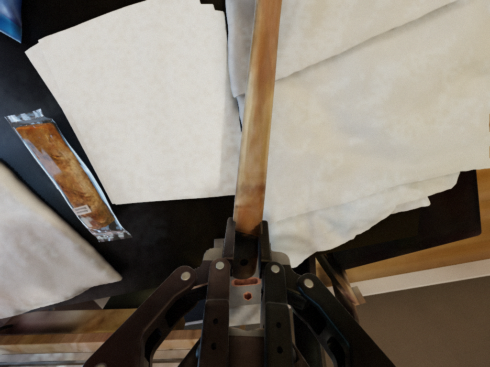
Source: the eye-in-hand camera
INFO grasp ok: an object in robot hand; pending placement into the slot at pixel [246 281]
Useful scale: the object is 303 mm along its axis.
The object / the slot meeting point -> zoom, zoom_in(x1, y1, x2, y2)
zoom_in(170, 180, 320, 330)
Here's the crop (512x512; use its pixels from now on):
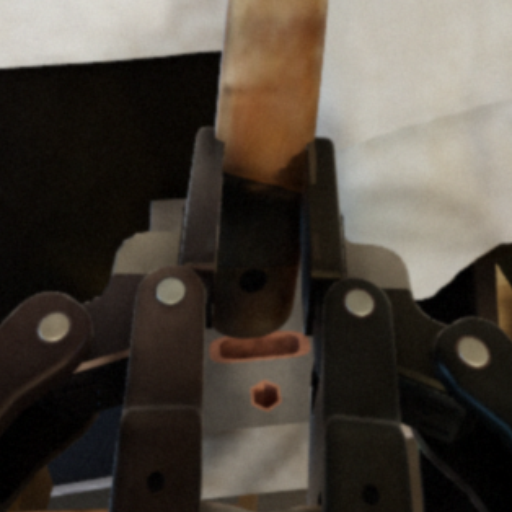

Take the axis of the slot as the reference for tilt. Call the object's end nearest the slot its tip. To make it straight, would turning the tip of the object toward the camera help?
No

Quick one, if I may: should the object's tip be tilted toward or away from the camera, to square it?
Away

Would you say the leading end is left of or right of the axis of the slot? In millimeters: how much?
left, 3.6 mm

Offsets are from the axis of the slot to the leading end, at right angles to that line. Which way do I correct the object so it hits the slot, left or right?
right

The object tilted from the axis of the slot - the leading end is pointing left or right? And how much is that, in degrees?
left, 3°

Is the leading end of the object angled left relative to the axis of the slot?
yes

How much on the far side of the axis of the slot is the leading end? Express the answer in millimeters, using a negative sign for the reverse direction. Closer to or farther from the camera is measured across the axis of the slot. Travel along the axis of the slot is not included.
-13.2
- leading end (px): (246, 328)
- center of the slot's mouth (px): (259, 345)
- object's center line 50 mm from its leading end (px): (259, 175)
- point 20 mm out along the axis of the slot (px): (260, 298)
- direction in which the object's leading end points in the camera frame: [-0.07, 0.91, 0.41]
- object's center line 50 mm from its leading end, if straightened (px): (248, 180)
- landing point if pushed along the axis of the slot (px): (246, 387)
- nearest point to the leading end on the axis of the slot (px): (260, 287)
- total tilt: 4°
